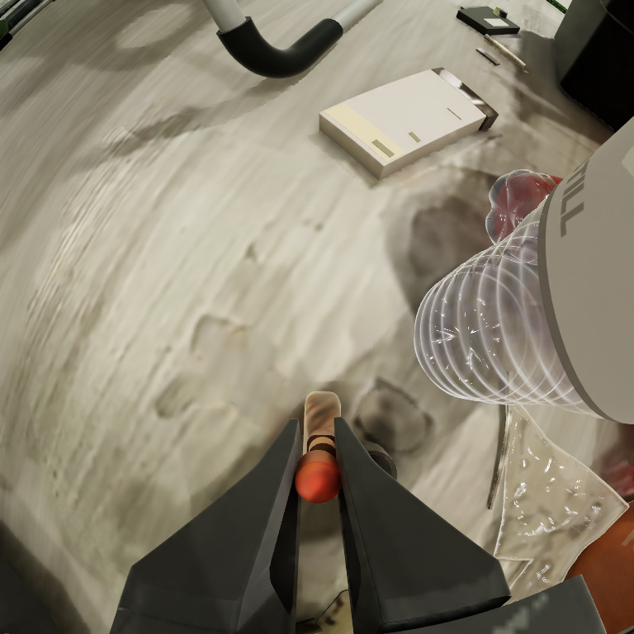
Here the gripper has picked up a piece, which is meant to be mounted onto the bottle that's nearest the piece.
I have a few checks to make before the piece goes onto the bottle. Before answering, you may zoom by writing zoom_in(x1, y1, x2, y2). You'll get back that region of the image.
zoom_in(270, 420, 370, 520)
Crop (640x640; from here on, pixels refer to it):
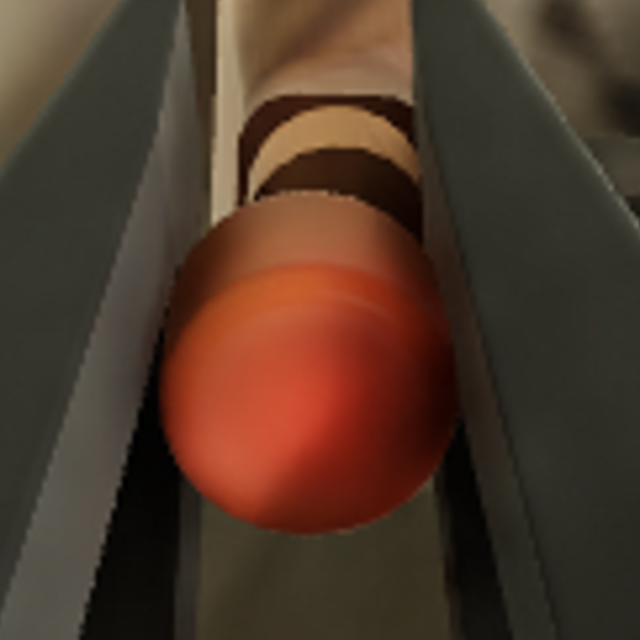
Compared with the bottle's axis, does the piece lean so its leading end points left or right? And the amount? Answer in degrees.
left, 1°
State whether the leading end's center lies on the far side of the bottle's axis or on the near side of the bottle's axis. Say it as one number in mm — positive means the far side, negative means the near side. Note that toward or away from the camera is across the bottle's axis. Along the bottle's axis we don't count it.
1.9
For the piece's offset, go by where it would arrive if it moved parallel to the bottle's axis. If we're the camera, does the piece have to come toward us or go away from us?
toward us
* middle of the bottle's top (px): (338, 236)
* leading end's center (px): (307, 314)
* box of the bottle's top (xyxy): [242, 145, 433, 324]
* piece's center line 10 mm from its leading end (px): (308, 385)
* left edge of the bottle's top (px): (241, 237)
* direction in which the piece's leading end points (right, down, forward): [0.00, 0.16, 0.99]
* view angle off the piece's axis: 17°
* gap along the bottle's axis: 6.8 mm
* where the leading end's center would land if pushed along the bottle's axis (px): (307, 274)
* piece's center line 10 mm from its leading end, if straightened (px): (306, 385)
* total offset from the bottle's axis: 2.5 mm
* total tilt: 1°
